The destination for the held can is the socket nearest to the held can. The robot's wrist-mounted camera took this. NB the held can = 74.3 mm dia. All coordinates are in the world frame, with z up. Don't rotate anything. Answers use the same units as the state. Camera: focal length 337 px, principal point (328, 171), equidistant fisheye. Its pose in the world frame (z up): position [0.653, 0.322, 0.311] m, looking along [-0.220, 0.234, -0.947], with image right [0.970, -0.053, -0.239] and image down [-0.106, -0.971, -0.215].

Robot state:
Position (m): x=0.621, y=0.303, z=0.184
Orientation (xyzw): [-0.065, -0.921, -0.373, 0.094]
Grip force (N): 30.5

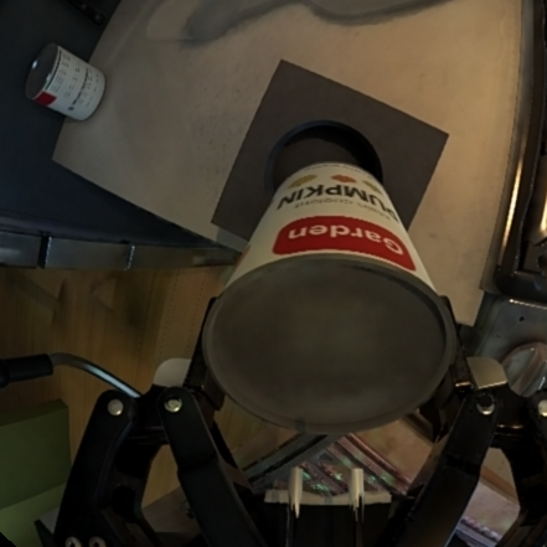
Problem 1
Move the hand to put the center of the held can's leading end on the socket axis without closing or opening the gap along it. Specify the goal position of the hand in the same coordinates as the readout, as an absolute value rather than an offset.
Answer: x=0.619, y=0.327, z=0.191
